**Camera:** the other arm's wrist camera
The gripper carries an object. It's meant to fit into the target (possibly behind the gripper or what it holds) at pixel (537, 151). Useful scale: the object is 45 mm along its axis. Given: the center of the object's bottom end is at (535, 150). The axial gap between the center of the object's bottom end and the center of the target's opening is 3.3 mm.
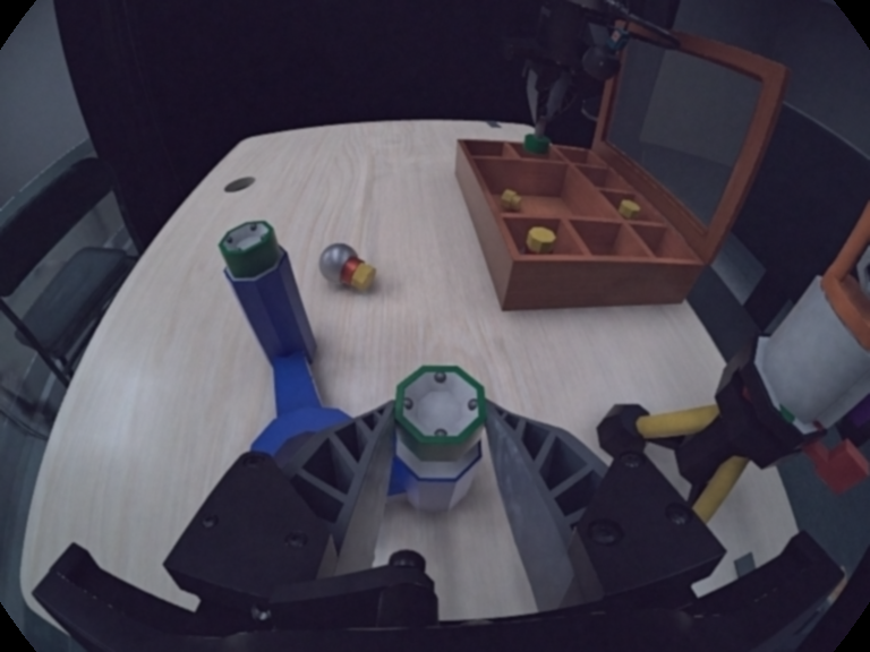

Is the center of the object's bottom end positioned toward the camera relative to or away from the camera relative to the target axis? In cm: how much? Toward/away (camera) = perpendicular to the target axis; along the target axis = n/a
Hard to tell from this view: somewhere between 2.00 cm toward and 0.00 cm. A closer look or another angle would help.
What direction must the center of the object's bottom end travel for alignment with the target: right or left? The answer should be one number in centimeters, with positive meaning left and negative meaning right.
-0.20
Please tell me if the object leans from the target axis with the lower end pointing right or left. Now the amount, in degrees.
Left, 1°
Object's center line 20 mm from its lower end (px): (538, 135)
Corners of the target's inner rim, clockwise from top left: (508, 143), (551, 146), (566, 162), (520, 157)
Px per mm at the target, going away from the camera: 0.2
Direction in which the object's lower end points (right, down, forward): [-0.04, 0.67, 0.74]
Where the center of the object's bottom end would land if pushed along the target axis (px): (535, 152)
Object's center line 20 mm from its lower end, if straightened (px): (538, 135)
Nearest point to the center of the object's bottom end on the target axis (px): (537, 149)
